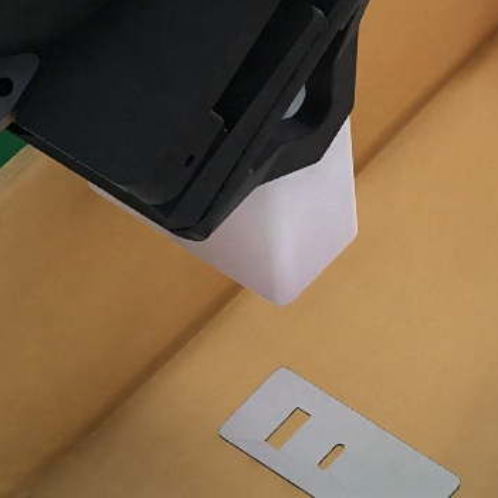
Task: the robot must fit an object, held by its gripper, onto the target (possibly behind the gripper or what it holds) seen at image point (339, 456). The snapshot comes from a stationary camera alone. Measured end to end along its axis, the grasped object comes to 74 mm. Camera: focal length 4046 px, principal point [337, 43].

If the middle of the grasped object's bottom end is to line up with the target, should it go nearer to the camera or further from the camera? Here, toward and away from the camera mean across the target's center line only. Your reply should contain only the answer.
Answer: Nearer

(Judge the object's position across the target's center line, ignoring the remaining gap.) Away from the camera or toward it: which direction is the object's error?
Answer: Away from the camera.

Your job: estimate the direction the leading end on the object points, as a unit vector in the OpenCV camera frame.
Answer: [0.05, 0.64, 0.77]

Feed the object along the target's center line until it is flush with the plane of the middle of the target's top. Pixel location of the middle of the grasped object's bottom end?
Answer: [245, 425]
